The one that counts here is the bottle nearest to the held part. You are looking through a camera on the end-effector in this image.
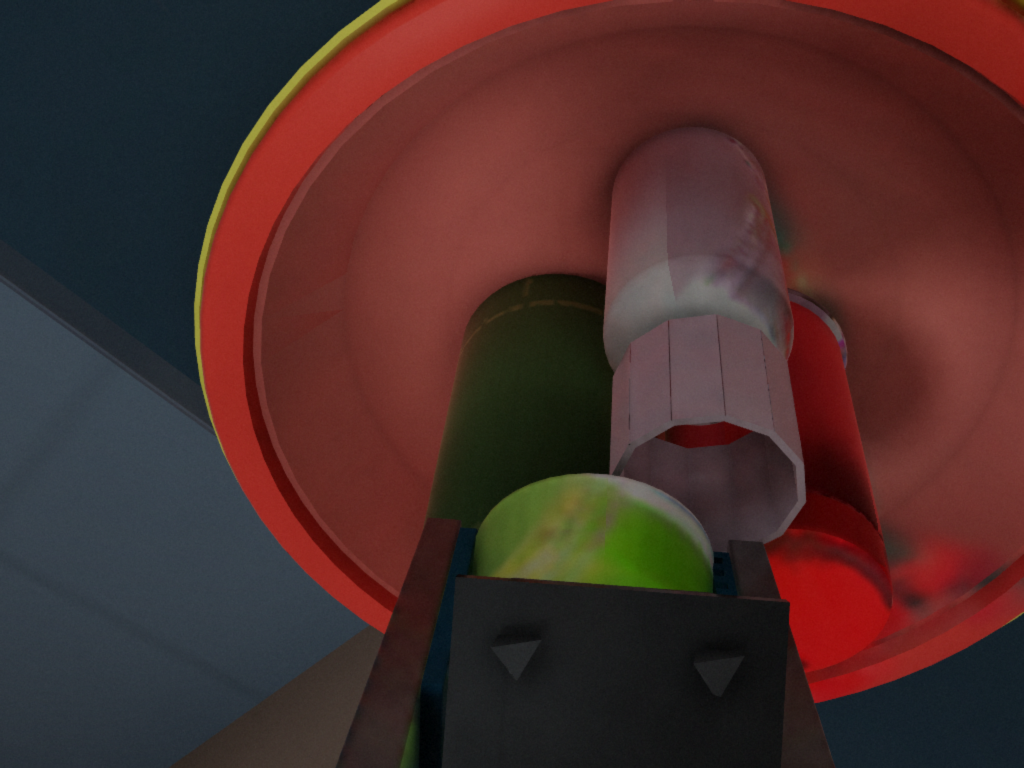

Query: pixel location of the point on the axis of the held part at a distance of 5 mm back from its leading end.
[591, 579]
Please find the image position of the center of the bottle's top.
[707, 490]
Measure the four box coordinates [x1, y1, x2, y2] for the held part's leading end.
[473, 470, 713, 634]
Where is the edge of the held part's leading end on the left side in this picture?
[474, 556]
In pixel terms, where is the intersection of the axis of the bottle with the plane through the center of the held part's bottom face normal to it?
[711, 549]
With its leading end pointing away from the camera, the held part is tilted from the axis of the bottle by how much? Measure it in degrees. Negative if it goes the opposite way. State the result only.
-2
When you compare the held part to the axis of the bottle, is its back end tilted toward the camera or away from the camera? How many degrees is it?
2 degrees away
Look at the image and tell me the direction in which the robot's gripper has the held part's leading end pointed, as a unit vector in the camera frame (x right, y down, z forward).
[0.09, -0.63, 0.77]
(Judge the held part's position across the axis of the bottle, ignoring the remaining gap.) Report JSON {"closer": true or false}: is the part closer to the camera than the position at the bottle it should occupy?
{"closer": false}
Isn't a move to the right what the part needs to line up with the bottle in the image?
Yes
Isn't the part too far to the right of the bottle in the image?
No
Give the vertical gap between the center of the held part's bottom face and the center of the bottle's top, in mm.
14.5
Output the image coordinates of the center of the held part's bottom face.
[592, 557]
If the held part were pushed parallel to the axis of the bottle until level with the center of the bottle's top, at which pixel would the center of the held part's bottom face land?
[595, 499]
